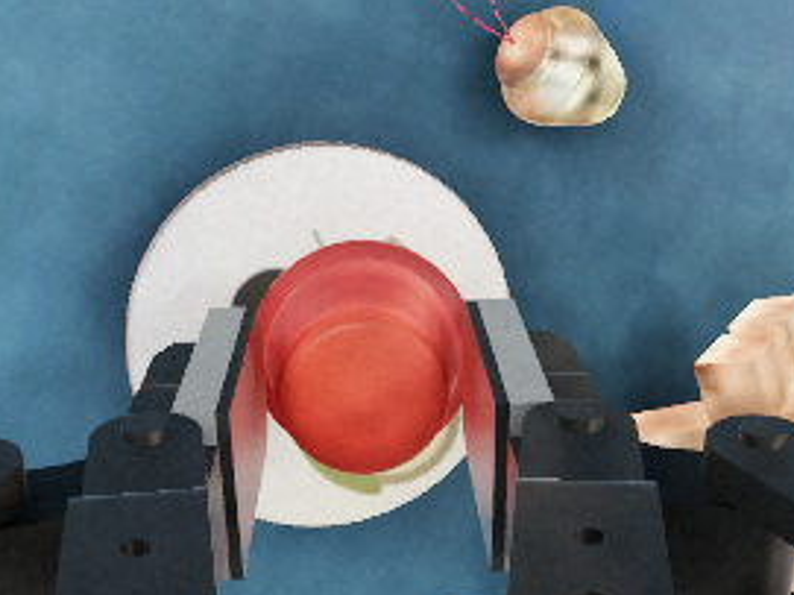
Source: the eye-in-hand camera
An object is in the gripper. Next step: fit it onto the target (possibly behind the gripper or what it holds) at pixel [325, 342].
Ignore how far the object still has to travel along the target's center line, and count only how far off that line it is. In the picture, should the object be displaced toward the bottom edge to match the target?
Yes
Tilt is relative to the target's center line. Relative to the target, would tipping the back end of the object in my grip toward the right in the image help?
Yes
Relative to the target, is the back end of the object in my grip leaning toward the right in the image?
No
